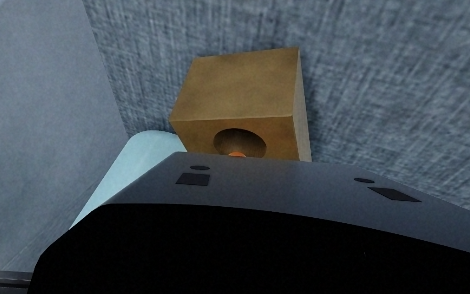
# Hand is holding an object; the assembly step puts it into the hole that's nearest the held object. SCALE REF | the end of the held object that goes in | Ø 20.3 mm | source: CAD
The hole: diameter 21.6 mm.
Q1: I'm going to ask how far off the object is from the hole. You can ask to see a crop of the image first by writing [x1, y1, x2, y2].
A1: [190, 100, 290, 200]
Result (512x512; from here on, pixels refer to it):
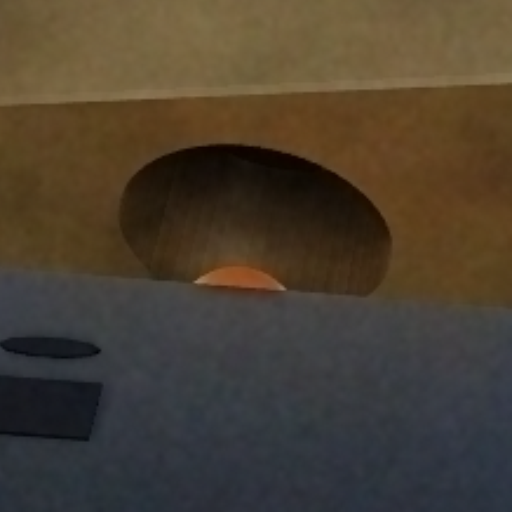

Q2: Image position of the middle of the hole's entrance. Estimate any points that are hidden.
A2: [254, 237]

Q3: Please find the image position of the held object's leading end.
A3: [242, 277]

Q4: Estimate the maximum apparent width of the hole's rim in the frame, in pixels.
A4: 278

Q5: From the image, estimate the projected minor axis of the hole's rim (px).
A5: 165

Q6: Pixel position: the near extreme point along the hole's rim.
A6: [273, 149]

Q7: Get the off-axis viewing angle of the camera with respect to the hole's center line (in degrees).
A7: 54

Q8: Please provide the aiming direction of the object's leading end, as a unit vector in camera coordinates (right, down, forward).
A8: [0.09, -0.79, 0.61]

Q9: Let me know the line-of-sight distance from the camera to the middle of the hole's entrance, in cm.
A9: 12.4 cm

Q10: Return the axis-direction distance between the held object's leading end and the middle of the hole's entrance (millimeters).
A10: 1.1

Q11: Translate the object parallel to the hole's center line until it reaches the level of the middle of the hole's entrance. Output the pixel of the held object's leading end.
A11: [244, 266]

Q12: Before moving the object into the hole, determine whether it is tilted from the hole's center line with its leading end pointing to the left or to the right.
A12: Left

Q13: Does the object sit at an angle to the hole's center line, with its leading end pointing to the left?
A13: Yes

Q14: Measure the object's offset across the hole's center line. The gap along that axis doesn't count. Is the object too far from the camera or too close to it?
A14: Too far from the camera, by 4.1 mm.

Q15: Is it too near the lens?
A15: No

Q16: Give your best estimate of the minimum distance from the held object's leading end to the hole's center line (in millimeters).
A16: 4.1
